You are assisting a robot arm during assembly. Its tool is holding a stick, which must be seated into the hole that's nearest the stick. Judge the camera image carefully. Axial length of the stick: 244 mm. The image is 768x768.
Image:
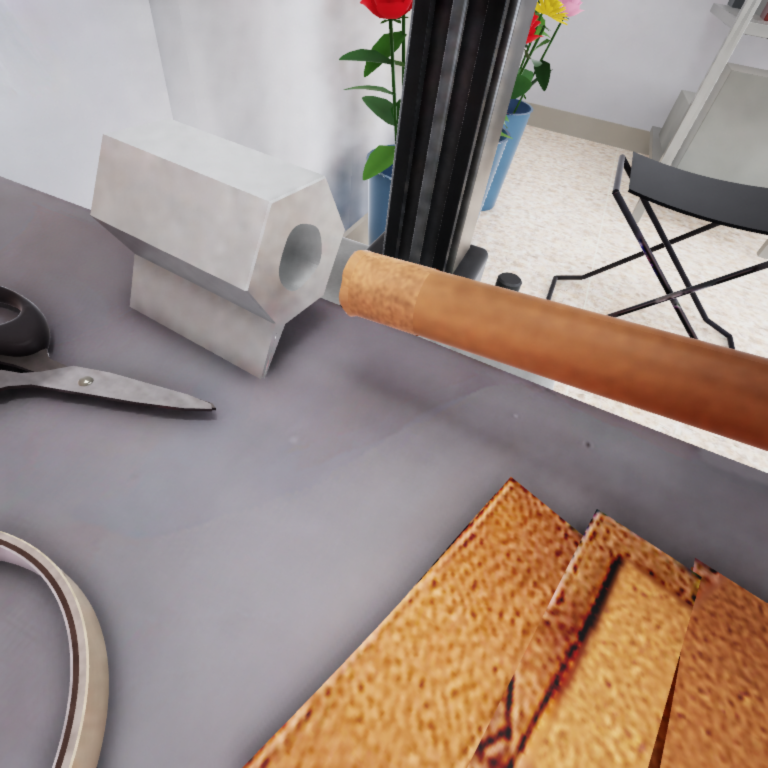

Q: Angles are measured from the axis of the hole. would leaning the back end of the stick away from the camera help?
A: yes

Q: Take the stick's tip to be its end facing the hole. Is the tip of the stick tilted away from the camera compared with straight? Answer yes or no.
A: yes

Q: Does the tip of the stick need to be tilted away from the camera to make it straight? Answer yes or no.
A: no

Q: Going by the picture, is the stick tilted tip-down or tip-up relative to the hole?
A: tip-down

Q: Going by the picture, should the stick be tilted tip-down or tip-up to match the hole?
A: tip-up

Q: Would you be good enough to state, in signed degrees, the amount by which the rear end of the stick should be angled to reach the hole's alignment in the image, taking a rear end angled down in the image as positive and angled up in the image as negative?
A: +6°
